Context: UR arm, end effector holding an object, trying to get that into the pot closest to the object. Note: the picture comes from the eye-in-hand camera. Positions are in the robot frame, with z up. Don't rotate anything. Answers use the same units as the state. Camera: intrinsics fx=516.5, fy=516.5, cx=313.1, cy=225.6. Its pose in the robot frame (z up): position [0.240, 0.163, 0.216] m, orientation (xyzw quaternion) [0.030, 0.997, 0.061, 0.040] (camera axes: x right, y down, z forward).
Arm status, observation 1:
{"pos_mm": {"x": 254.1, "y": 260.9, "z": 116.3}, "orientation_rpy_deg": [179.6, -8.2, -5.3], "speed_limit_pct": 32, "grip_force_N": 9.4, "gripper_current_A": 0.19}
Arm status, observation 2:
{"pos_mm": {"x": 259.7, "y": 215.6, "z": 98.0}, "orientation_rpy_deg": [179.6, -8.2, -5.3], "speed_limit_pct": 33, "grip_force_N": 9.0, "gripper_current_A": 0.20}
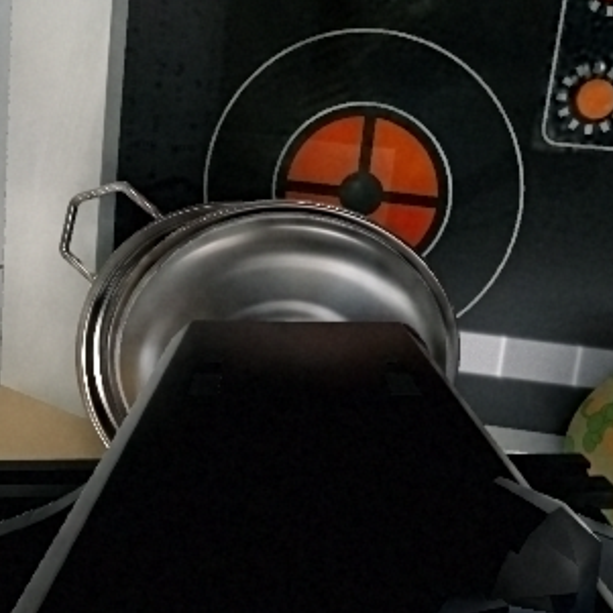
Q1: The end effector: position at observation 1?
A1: {"x": 254.1, "y": 260.9, "z": 116.3}
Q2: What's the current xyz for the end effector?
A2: {"x": 259.7, "y": 215.6, "z": 98.0}
